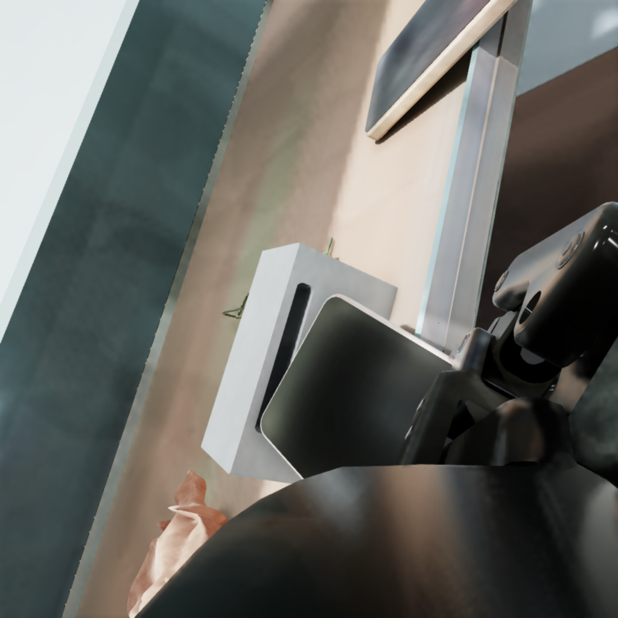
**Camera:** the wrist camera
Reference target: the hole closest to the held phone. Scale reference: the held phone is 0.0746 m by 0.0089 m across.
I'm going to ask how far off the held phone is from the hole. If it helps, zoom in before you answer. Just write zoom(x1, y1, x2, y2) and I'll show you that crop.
zoom(180, 240, 470, 530)
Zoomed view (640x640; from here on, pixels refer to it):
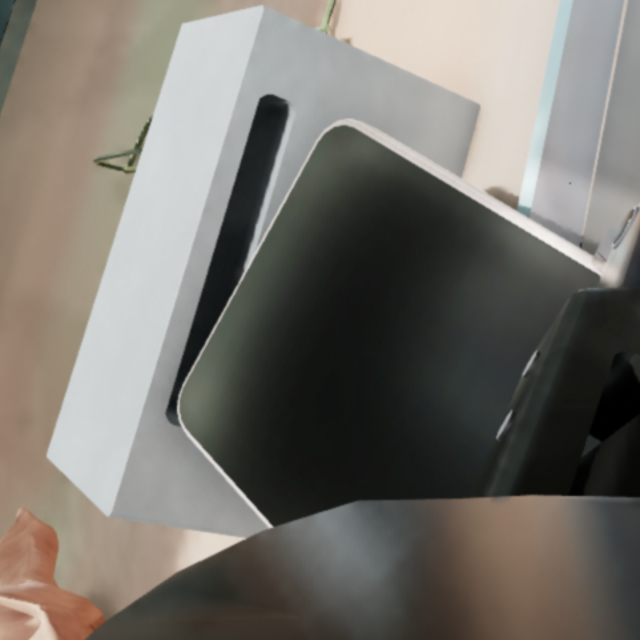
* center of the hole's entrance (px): (232, 258)
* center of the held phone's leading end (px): (258, 264)
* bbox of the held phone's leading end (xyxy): [170, 119, 347, 402]
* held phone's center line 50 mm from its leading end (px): (422, 401)
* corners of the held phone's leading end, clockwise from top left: (323, 119), (347, 130), (197, 402), (170, 398)
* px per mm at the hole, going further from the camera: 4.0
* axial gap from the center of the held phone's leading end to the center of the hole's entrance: 12.0 mm
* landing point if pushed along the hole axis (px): (233, 258)
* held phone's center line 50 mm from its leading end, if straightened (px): (398, 299)
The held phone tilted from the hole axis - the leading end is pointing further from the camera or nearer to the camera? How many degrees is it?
nearer, 17 degrees
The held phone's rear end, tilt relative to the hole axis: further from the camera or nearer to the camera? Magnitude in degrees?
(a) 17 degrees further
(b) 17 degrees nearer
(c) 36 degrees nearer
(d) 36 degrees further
a
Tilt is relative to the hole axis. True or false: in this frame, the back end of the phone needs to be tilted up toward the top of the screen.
True
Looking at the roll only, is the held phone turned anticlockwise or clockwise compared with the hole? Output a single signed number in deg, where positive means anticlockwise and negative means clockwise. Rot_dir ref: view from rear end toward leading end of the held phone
-2
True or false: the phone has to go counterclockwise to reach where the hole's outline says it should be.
True.
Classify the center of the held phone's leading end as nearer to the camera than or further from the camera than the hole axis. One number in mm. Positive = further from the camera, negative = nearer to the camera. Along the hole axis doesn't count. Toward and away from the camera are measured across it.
0.1
